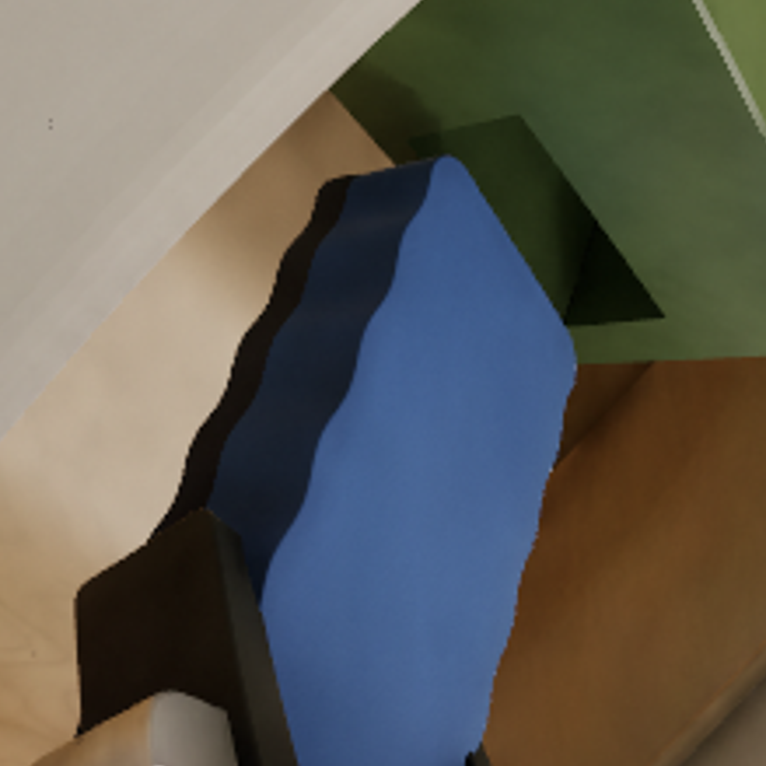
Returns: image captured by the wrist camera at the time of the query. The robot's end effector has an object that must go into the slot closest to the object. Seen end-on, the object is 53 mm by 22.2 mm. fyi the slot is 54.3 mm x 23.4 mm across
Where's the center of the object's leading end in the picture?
(465, 263)
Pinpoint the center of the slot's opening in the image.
(544, 234)
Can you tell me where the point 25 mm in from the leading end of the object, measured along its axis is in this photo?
(421, 383)
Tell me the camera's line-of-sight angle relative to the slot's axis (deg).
55
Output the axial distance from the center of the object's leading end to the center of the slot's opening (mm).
11
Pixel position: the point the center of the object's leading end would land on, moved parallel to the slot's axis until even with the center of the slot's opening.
(485, 214)
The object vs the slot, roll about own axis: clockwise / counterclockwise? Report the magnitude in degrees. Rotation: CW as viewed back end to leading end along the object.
4° clockwise
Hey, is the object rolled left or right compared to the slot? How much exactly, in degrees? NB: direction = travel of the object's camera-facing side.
4° right
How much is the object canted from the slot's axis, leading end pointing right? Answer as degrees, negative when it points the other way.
-2
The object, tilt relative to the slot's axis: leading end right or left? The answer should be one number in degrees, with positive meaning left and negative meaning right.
2
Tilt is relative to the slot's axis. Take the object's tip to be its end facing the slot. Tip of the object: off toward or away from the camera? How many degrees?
Away, 8°
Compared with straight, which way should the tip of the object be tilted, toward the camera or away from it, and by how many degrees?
Toward the camera, 8°
